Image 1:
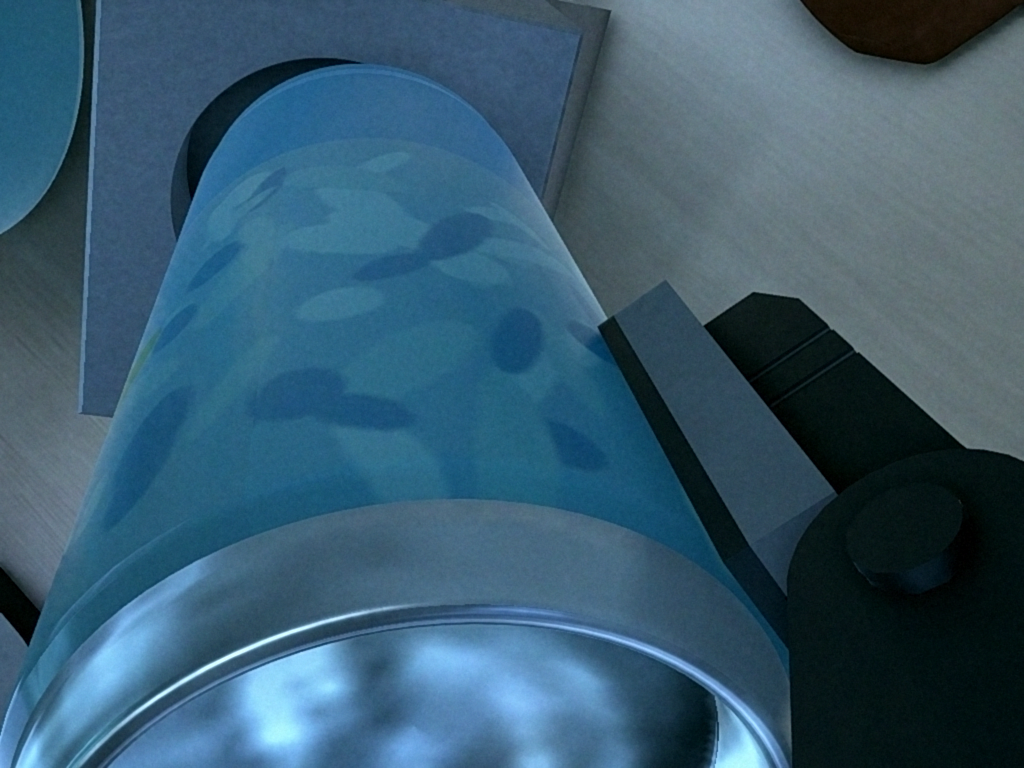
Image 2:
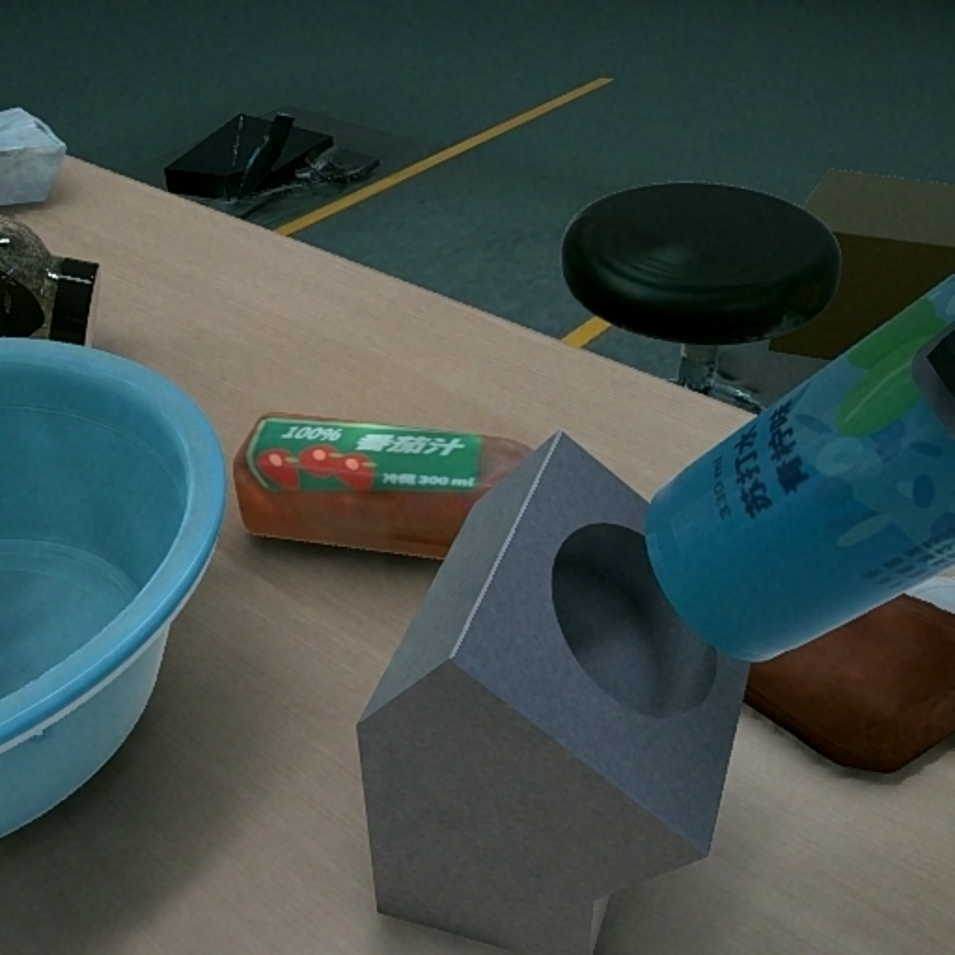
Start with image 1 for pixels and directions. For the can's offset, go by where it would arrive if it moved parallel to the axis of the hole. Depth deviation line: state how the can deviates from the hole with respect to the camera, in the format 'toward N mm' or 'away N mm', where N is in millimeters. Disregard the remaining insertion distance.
toward 6.5 mm

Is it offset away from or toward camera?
Toward

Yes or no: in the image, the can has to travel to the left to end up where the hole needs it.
Yes

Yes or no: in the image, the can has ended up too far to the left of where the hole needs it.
No
